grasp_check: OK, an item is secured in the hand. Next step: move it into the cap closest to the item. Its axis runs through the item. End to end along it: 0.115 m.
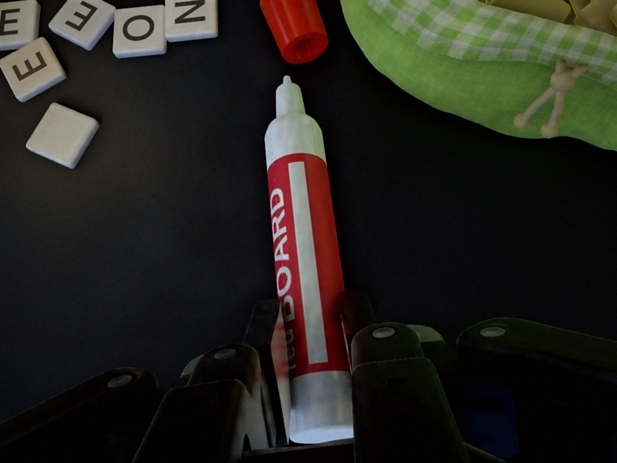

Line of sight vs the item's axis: 45.8°
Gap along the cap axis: 7 mm
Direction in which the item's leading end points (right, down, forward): [-0.10, -0.87, 0.49]
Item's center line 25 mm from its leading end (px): (293, 136)
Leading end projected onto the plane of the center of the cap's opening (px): (280, 59)
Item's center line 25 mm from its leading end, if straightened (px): (310, 141)
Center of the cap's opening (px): (305, 48)

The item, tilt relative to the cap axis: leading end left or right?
Right
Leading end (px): (286, 77)

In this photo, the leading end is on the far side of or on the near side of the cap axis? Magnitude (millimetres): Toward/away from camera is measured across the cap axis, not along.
0 mm

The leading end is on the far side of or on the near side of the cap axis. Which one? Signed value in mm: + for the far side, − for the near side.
0

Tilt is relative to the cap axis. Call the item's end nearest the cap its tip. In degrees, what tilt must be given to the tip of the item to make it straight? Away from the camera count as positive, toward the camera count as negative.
-13.2°

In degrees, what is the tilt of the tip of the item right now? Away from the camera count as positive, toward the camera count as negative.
+13.2°

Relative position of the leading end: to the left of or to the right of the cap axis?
Left

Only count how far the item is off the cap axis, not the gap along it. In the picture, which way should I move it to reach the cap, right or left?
right
